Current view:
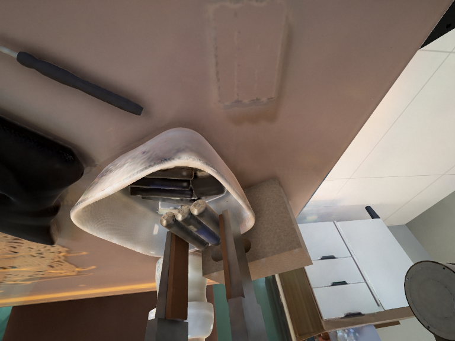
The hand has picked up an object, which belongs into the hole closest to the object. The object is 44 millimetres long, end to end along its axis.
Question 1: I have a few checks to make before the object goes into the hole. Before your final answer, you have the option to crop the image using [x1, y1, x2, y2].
[160, 170, 300, 310]
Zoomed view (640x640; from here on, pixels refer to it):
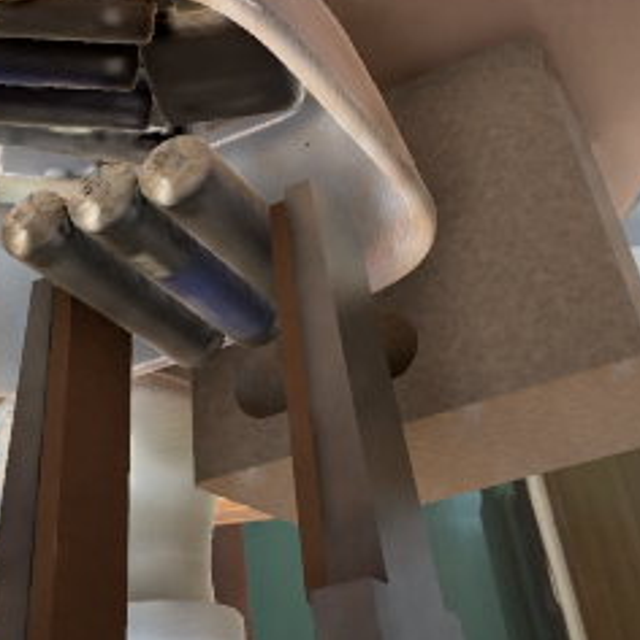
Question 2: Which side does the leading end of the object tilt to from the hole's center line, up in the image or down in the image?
Down
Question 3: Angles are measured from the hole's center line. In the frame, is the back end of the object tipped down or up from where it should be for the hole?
up
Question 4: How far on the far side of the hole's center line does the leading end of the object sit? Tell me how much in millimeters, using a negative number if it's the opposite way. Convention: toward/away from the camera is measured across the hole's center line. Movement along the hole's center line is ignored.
6.0
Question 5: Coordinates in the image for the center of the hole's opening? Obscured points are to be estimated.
[323, 364]
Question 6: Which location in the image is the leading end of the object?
[260, 320]
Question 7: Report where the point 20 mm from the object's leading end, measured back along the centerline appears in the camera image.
[194, 268]
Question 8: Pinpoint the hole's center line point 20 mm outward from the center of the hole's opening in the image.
[263, 325]
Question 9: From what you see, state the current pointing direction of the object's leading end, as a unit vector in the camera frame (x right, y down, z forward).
[0.43, 0.60, 0.68]
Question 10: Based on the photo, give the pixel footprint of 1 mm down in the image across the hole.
6.5
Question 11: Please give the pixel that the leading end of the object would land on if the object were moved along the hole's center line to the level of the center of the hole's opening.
[298, 345]
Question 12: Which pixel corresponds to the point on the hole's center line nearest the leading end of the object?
[286, 340]
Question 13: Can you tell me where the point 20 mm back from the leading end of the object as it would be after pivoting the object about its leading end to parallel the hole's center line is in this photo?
[191, 274]
